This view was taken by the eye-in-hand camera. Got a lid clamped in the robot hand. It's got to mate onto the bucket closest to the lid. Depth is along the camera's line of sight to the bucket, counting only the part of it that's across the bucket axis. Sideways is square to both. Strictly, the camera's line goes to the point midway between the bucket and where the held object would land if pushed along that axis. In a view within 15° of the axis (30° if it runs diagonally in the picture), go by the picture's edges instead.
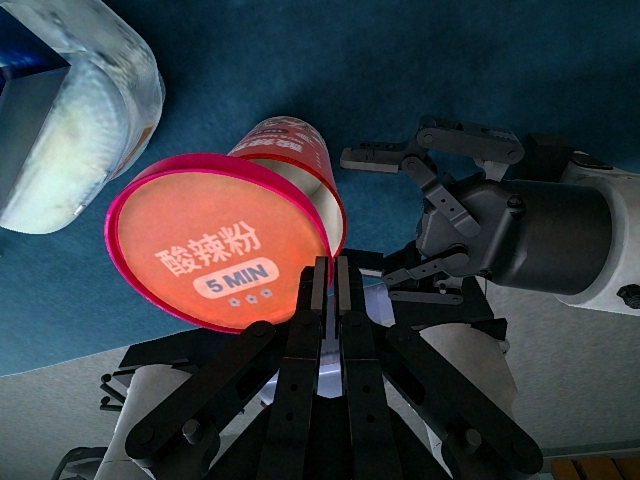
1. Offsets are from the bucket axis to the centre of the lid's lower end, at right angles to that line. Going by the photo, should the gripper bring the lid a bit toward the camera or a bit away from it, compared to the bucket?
A bit away from the camera, 7.9 mm.
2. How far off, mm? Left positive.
19.4 mm
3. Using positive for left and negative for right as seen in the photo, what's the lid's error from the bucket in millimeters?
+19.4 mm
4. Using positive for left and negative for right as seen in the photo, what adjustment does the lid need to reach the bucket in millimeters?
-19.4 mm
